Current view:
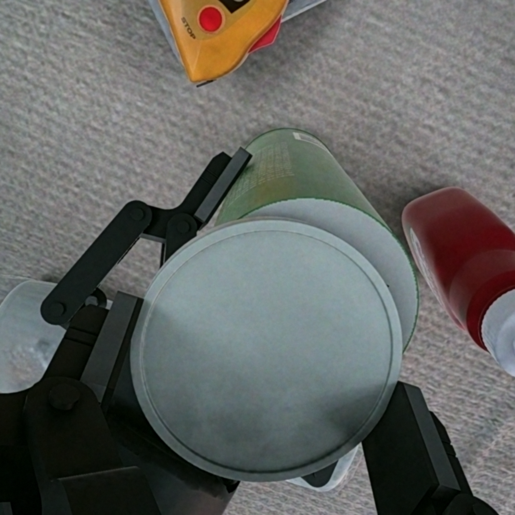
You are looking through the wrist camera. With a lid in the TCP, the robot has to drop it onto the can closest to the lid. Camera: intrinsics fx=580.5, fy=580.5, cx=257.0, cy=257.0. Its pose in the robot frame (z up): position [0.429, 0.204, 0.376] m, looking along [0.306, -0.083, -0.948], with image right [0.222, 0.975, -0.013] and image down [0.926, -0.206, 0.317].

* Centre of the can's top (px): (304, 308)
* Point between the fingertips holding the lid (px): (259, 367)
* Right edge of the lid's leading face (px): (392, 331)
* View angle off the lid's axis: 20 degrees
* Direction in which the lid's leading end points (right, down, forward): [-0.10, -0.17, 0.98]
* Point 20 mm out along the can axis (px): (309, 339)
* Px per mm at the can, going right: 3.4
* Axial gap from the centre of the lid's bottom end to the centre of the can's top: 17 mm
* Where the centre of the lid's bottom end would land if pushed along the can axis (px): (265, 319)
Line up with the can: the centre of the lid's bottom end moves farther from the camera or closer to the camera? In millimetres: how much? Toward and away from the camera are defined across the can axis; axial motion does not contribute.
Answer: Closer, 2 mm
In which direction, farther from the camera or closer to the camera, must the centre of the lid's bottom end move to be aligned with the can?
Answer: Closer
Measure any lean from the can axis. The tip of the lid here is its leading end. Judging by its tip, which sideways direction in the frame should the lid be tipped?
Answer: Right
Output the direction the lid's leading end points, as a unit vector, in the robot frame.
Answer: [0.12, -0.14, -0.98]
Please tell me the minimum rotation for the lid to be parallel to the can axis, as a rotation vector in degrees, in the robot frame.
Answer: [8, 7, 0]
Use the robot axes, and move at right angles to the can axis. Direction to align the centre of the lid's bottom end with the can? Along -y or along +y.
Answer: +y
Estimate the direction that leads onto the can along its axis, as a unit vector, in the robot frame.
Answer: [0.00, 0.00, -1.00]
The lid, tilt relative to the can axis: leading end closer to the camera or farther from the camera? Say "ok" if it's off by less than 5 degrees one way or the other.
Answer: Farther
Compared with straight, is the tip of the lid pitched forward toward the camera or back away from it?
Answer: The tip is pitched back away from the camera.
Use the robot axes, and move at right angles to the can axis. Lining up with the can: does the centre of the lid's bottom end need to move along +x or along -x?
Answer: -x
